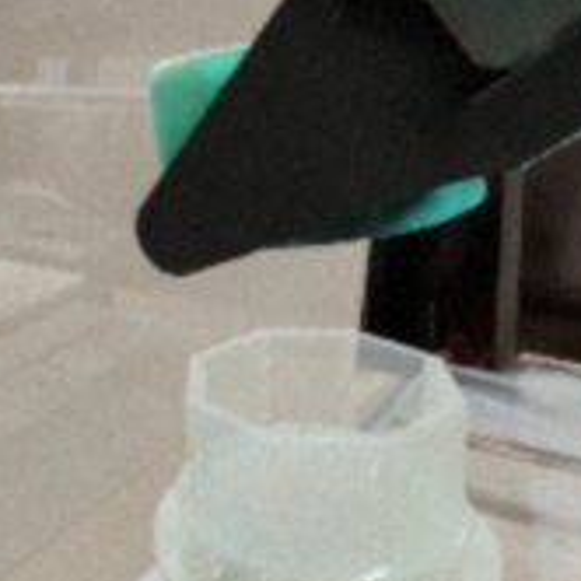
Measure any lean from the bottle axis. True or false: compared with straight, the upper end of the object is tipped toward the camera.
False

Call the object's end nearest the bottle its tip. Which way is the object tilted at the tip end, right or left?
Right

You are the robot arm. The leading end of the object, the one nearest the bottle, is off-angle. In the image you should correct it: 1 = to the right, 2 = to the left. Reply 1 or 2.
2

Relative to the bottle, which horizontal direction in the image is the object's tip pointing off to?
Right

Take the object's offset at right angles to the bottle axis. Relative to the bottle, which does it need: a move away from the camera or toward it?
toward
